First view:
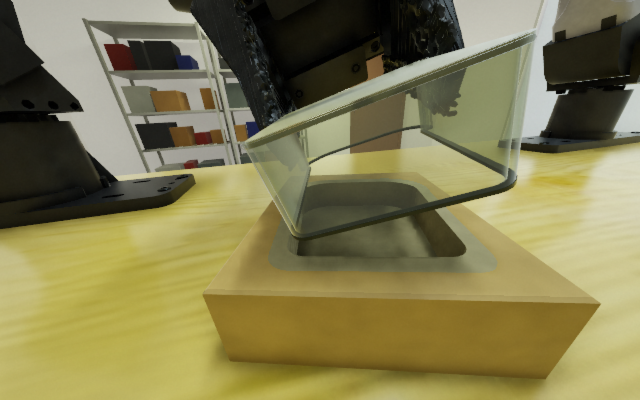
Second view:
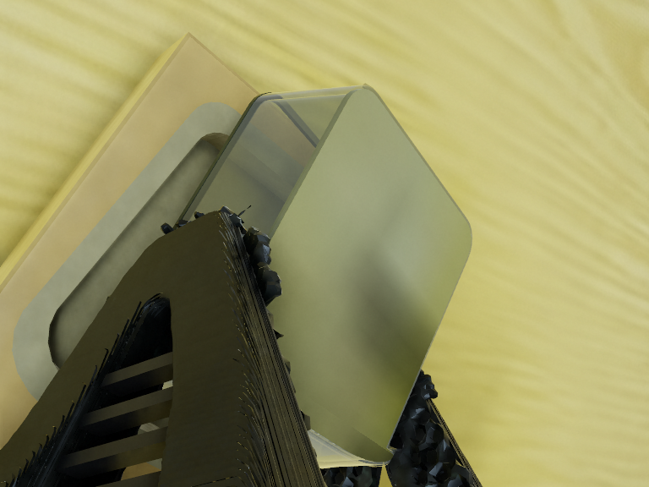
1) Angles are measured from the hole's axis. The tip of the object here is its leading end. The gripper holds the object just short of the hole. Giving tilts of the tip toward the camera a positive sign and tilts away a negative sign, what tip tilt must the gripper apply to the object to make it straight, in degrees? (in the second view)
-18°
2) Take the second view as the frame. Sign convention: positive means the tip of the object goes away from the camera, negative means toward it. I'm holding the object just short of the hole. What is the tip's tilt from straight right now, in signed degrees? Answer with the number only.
-18
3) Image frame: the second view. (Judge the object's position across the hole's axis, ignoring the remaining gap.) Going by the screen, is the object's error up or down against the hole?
The error is up on the screen.
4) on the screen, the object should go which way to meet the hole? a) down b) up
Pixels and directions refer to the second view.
a
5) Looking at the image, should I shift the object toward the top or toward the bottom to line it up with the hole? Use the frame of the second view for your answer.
Shift it toward the bottom of the image.
